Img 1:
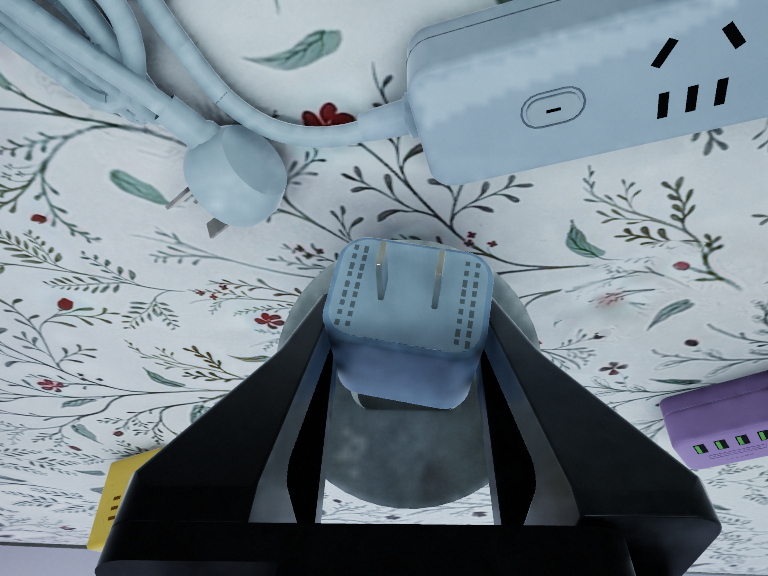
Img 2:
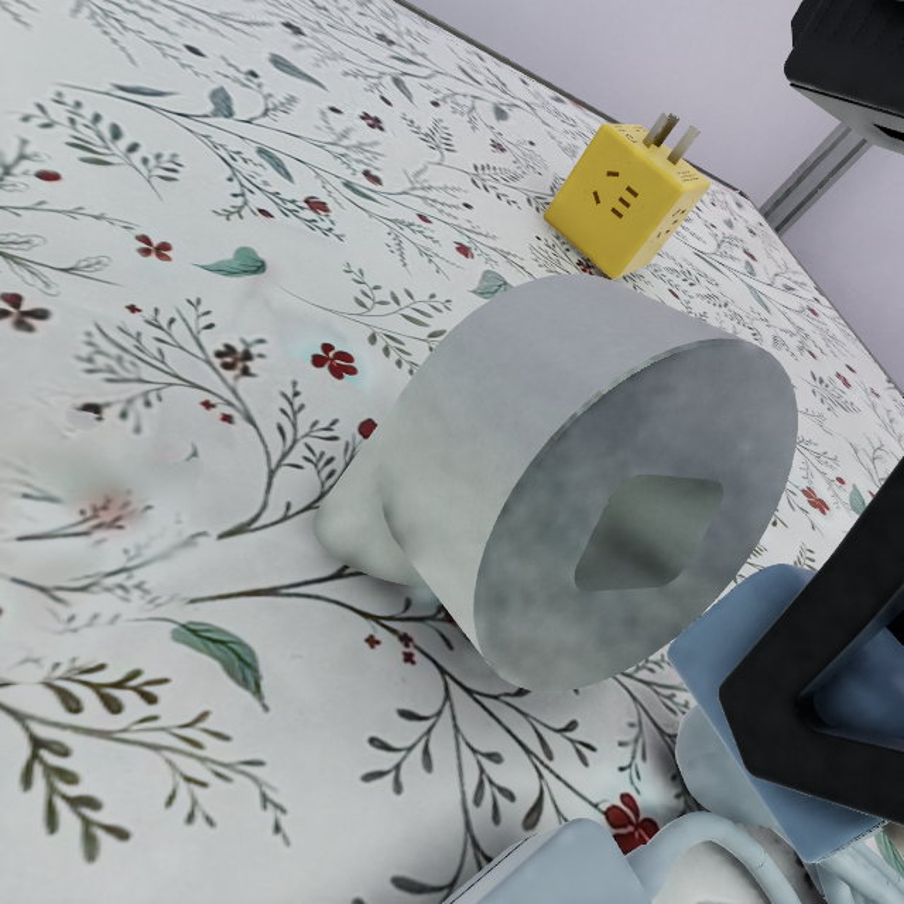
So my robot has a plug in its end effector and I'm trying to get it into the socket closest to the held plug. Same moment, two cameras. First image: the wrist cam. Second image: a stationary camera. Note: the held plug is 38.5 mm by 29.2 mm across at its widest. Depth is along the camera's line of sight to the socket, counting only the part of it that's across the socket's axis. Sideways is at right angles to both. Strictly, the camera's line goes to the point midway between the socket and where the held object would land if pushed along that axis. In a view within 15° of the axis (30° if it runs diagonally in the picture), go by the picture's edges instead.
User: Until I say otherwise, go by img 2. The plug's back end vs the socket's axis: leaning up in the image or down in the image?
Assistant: Down

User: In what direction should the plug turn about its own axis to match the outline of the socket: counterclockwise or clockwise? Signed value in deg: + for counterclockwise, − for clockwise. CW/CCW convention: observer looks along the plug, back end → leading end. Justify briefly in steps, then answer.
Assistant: Across its leading end, its midline runs from [698, 656] to [810, 565]
Matched to the socket, that would run from [705, 655] to [803, 564]
So it's rolled about 10° clockwise
Final answer: 10

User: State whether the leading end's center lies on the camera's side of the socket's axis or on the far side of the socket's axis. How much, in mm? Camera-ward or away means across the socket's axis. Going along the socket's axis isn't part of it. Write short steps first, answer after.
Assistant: Leading end at [751, 612], socket at [652, 535]
Gap along the axis ≈ 27.7 mm
Pushed straight in, it lands at [653, 534]
Its miss has a component of 0.6 px away from the camera
Scale that way ≈ 2.38 px/mm
Offset = 0.6 / 2.38 = 0.3 mm
Final answer: Far side, 0.3 mm
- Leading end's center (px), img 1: [407, 355]
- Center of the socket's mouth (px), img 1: [407, 365]
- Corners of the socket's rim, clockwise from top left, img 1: [352, 322], [464, 323], [466, 411], [349, 409]
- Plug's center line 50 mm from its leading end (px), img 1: [410, 268]
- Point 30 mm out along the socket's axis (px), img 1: [408, 353]
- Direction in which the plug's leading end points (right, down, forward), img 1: [0.02, 0.49, 0.87]
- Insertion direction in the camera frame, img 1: [0.04, 0.25, 0.97]
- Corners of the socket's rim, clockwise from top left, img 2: [621, 471], [733, 481], [676, 586], [563, 592]
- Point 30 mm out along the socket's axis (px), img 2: [760, 621]
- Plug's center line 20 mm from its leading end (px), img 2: [825, 704]
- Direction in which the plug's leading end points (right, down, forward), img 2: [-0.38, -0.68, 0.63]
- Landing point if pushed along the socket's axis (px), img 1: [406, 366]

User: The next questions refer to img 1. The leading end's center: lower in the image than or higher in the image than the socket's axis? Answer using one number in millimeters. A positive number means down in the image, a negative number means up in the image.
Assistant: 0.2
